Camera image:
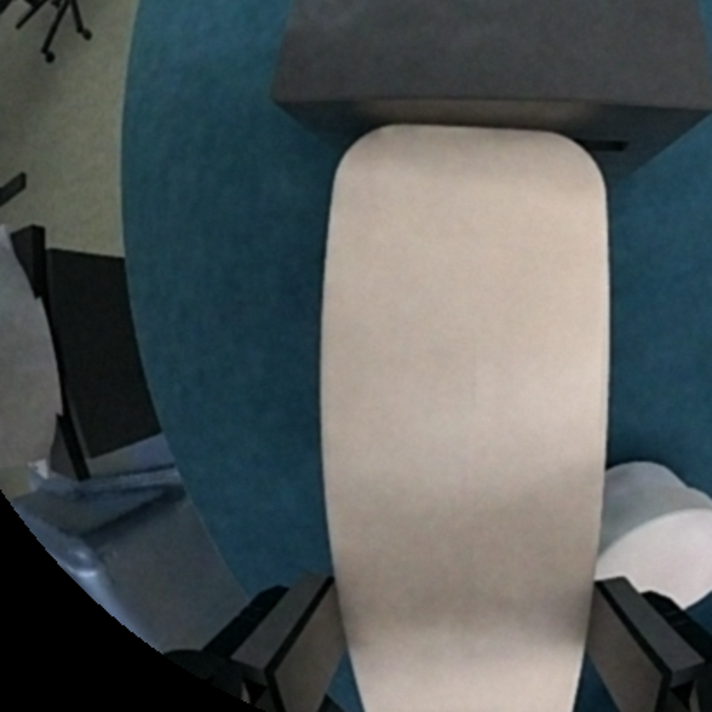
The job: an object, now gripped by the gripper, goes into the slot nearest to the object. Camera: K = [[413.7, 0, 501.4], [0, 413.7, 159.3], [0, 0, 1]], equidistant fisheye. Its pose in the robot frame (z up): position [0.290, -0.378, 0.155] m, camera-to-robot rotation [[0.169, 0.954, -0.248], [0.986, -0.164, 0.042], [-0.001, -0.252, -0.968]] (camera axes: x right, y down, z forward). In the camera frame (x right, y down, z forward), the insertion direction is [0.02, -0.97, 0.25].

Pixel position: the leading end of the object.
(472, 130)
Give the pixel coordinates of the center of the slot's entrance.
(509, 143)
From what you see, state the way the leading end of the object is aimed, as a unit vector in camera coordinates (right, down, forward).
[0.02, -0.95, 0.32]
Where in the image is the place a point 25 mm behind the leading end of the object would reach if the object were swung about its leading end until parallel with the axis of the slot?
(467, 262)
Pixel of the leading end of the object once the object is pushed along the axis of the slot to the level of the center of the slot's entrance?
(472, 127)
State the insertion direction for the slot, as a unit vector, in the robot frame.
[-0.98, 0.19, 0.00]
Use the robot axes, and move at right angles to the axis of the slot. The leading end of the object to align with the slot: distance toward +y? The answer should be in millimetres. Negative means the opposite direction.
+7.0
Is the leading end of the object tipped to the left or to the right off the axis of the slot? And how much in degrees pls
0°
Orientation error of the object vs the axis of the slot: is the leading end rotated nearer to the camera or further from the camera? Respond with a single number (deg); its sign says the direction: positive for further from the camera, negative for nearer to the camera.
+4
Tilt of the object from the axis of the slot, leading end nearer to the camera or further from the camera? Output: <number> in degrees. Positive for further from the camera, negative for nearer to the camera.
+4
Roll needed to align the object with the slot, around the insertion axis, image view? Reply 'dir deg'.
ccw 5
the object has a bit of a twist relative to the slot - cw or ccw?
cw
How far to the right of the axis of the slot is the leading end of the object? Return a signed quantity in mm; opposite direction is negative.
-7.5
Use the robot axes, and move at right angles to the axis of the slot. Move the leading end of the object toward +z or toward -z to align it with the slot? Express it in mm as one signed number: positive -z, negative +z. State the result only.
+10.0
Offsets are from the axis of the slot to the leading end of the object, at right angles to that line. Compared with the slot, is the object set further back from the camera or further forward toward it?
Further forward
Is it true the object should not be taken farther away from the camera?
No
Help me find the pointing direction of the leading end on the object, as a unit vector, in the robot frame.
[-0.98, 0.19, -0.08]
